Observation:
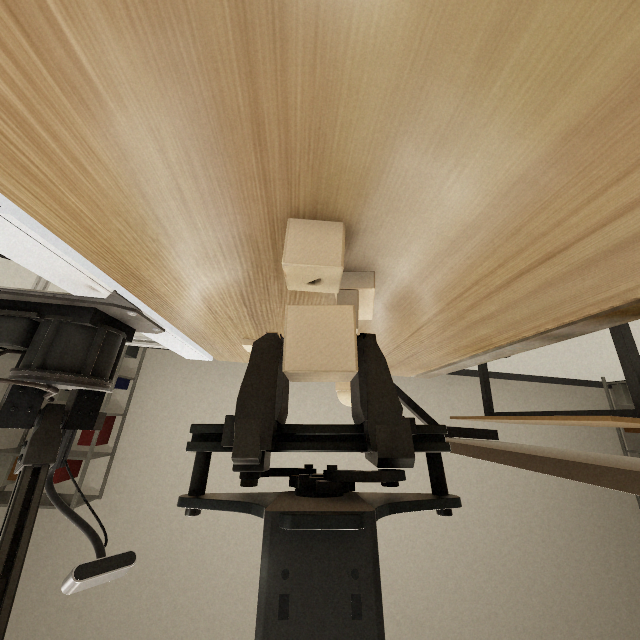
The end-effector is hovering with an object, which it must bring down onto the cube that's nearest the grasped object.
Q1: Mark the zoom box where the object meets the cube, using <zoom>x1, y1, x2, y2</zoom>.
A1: <zoom>230, 200, 470, 440</zoom>
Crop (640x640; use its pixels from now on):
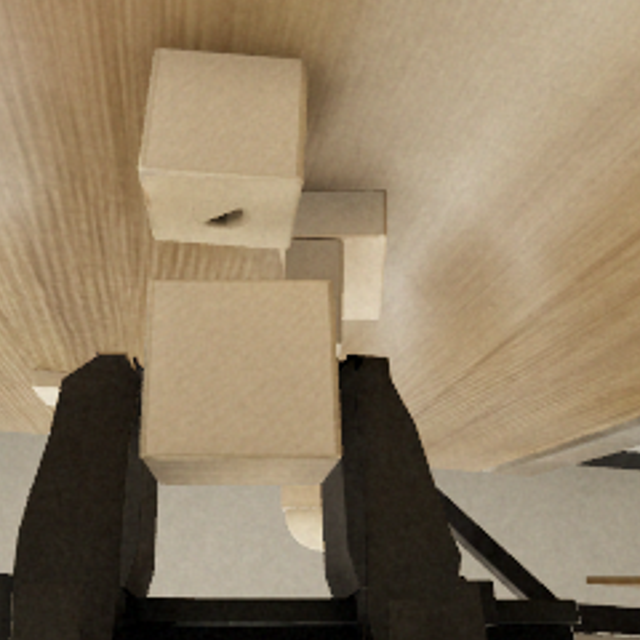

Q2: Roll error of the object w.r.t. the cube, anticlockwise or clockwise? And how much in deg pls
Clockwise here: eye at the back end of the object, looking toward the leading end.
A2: Anticlockwise, 1°

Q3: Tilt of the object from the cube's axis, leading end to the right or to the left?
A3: Left

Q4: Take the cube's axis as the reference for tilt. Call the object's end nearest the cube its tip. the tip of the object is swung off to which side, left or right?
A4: left

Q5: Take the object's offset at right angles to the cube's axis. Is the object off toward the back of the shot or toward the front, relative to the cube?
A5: Toward the front

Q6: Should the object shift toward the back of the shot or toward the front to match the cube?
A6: Toward the back

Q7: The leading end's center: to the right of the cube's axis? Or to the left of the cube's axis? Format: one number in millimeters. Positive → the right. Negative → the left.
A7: 5.6

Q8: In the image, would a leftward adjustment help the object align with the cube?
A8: Yes

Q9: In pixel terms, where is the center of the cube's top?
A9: [220, 215]

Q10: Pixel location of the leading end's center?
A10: [241, 311]

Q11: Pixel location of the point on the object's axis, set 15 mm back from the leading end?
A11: [241, 390]

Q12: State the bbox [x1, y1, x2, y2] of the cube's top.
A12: [136, 171, 304, 252]

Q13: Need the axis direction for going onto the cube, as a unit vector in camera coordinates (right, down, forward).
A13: [0.07, -0.94, 0.35]

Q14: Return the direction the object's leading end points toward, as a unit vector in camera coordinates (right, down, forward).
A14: [0.00, -0.94, 0.35]

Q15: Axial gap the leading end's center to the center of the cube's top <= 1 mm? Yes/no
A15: No

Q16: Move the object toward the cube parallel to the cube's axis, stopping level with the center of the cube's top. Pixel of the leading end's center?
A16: [249, 198]

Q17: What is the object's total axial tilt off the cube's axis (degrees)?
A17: 4°
